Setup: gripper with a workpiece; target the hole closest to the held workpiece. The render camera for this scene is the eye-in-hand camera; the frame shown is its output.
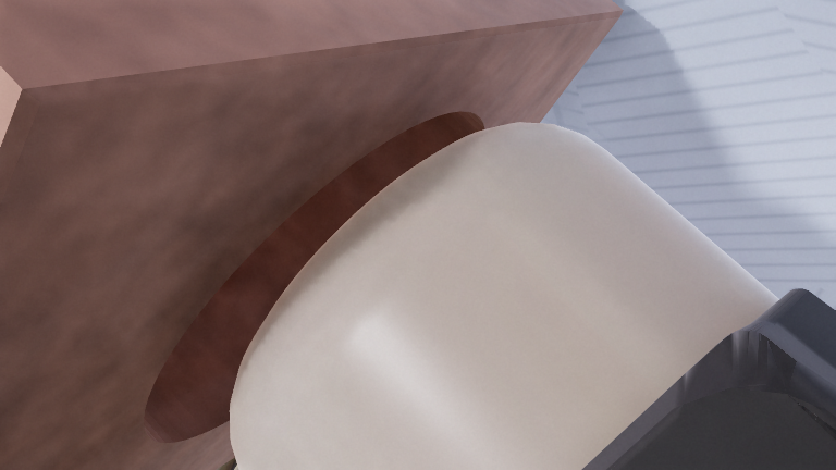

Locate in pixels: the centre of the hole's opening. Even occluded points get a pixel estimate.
[328, 283]

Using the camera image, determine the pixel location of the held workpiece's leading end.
[372, 259]

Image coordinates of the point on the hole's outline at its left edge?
[165, 443]

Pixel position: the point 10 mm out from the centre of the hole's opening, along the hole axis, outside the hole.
[365, 321]

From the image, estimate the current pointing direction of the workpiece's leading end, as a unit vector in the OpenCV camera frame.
[-0.69, -0.68, 0.25]

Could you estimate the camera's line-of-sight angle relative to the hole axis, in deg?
75 degrees

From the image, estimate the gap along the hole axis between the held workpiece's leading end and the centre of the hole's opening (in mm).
7.7 mm

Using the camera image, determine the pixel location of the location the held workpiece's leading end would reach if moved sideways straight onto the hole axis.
[356, 312]

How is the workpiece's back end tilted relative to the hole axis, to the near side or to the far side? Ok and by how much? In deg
Near side, 1 degree

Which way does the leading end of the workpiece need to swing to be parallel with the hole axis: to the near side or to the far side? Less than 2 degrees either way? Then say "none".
none

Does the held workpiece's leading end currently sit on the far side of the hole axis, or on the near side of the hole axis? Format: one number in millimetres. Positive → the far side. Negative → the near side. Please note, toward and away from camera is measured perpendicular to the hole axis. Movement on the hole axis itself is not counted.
-19.4

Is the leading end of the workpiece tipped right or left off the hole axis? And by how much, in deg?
0 degrees
